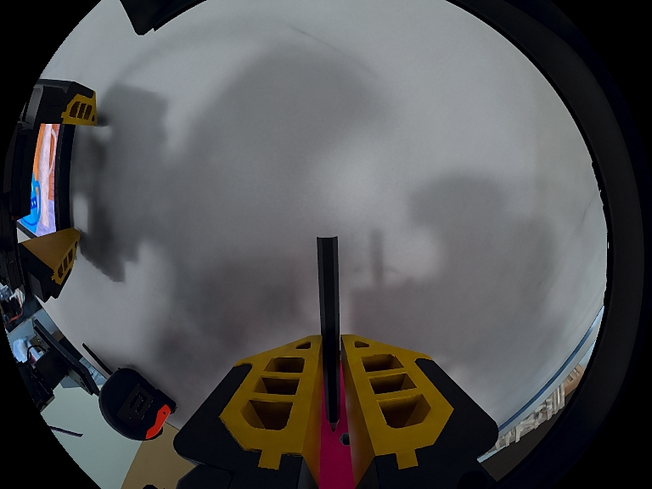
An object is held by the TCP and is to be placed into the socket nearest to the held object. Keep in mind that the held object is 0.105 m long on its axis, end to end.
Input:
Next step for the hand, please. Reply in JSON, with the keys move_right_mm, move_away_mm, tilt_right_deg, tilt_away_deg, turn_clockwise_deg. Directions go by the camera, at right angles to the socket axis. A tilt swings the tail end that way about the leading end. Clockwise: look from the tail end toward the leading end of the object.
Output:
{"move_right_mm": 8.1, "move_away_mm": -2.7, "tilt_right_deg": 1, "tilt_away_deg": -9, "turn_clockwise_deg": 0}
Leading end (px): (333, 431)
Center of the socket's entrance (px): (347, 439)
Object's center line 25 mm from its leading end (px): (332, 403)
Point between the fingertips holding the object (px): (330, 343)
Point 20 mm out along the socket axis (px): (349, 423)
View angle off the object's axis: 35 degrees
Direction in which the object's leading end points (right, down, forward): [0.04, 0.99, 0.14]
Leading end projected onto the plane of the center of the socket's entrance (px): (333, 434)
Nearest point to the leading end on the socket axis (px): (348, 435)
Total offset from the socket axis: 8.5 mm
